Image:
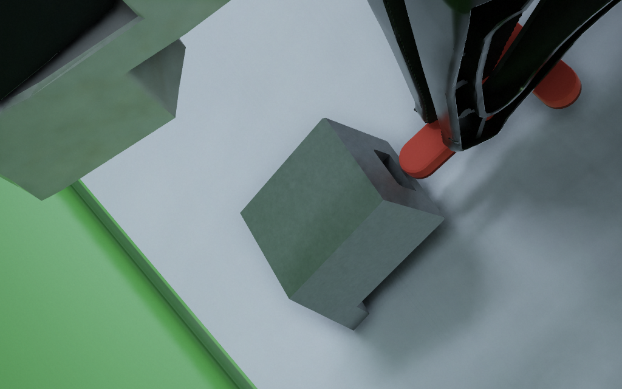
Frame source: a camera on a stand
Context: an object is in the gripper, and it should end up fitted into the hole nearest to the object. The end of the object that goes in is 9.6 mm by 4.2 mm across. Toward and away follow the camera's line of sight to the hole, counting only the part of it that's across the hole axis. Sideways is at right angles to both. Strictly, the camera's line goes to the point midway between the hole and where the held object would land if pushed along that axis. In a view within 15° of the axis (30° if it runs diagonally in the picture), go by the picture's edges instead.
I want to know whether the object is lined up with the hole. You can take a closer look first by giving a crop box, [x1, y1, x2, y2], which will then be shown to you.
[350, 140, 470, 260]
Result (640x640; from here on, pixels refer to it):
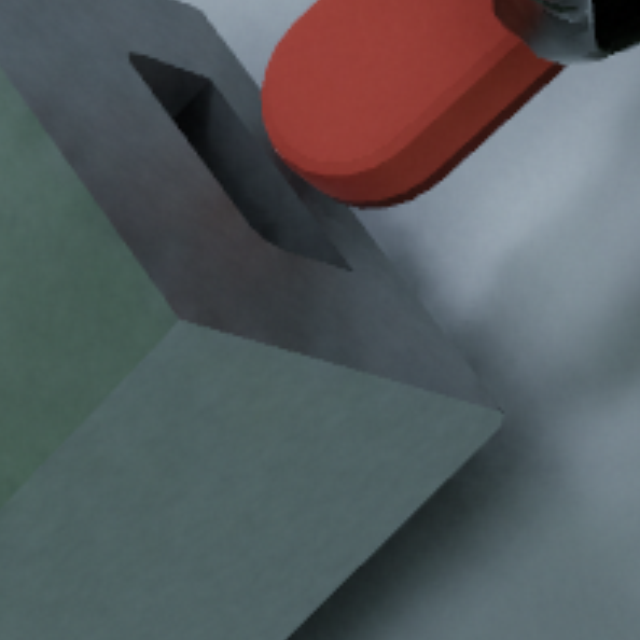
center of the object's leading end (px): x=291, y=166
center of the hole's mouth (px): x=235, y=158
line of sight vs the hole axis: 73.3°
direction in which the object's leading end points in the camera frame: [-0.71, 0.68, 0.20]
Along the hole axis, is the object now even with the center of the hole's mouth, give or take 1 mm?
yes
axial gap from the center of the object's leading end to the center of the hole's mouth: 0.7 mm
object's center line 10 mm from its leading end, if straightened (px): x=439, y=11
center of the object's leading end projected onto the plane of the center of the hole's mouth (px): x=280, y=178
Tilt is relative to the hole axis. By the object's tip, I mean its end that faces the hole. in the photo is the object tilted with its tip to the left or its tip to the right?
left
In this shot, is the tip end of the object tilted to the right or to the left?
It's tilted to the left.
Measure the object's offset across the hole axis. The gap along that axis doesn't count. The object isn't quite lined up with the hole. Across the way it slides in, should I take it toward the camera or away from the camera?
toward
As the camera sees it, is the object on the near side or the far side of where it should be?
the far side
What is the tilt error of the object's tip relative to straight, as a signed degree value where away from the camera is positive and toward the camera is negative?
-10.4°
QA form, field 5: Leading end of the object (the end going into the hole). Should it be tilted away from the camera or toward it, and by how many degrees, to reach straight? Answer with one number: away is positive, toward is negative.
10.4°
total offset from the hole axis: 3.4 mm
